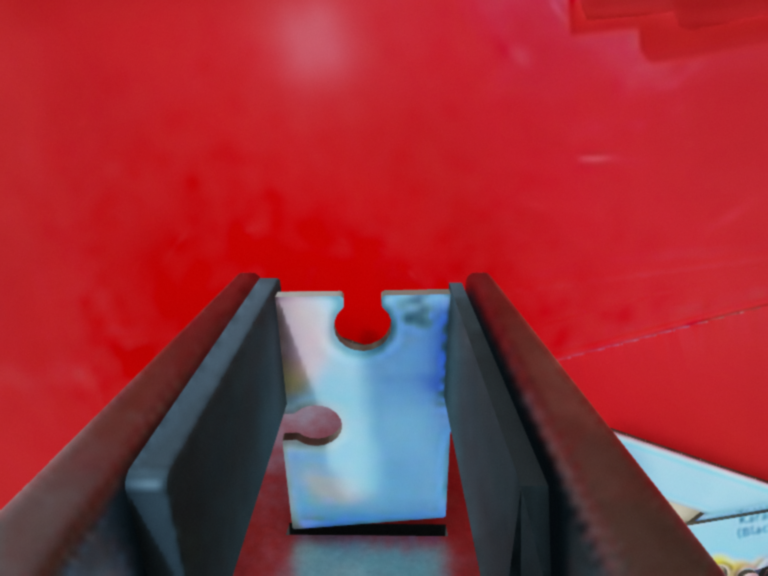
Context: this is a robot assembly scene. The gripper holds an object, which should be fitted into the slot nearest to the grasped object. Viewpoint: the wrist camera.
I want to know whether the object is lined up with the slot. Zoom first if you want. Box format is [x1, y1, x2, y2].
[160, 156, 580, 576]
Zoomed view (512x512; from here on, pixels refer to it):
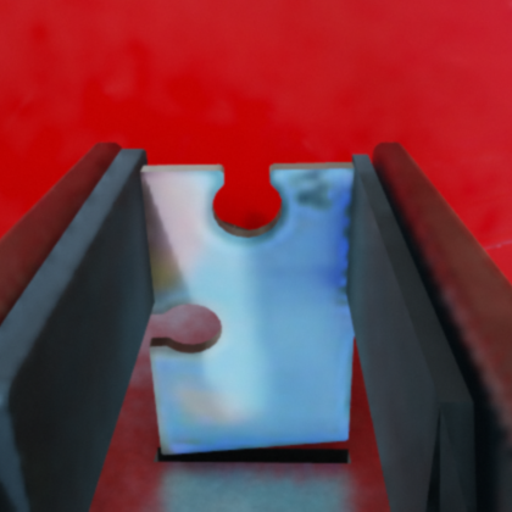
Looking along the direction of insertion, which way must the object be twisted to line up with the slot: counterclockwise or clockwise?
clockwise
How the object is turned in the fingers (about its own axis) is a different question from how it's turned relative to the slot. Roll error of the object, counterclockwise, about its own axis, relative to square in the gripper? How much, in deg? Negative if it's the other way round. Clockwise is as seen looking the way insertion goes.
+3
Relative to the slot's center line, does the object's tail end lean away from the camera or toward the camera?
toward
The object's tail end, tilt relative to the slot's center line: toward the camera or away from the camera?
toward
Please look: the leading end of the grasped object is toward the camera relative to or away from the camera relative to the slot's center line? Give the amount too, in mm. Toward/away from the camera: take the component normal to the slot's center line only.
toward, 0.5 mm
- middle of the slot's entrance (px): [252, 455]
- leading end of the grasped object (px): [253, 446]
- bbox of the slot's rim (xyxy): [153, 447, 351, 463]
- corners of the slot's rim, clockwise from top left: [157, 447], [348, 449], [351, 463], [153, 461]
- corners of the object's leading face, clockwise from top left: [162, 445], [342, 437], [344, 447], [161, 455]
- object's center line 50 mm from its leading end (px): [253, 167]
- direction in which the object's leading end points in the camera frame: [-0.01, 0.90, 0.43]
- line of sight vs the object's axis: 38°
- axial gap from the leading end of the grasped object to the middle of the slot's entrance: 2.0 mm
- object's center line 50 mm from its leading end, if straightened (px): [257, 138]
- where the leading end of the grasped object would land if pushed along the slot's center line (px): [253, 457]
